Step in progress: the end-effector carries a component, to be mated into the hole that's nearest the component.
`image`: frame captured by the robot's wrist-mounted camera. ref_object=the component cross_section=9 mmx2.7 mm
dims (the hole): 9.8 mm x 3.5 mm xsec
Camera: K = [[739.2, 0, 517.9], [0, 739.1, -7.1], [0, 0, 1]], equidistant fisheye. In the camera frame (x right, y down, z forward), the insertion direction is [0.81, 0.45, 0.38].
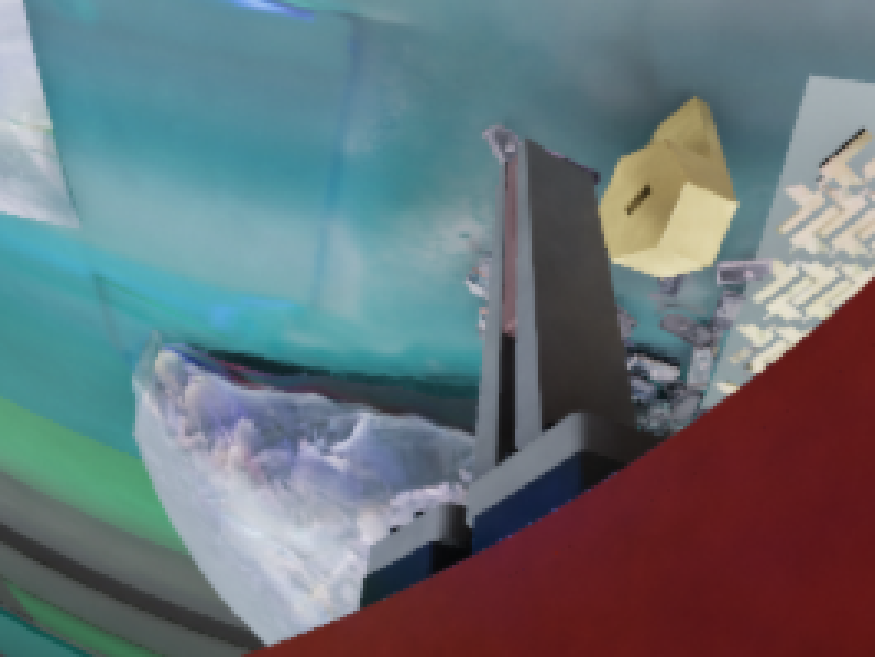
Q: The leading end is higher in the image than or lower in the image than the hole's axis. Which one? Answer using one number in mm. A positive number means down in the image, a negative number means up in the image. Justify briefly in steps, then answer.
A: Leading end at [589, 188], hole at [638, 199]
Gap along the axis ≈ 14.3 mm
Pushed straight in, it lands at [631, 205]
Its miss has a component of 7.8 px down in the image
Scale that way ≈ 3.8 px/mm
Offset = 7.8 / 3.8 = 2.1 mm
Answer: +2.1
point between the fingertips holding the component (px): [545, 175]
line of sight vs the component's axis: 55°
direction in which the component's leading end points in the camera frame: [0.80, 0.45, 0.40]
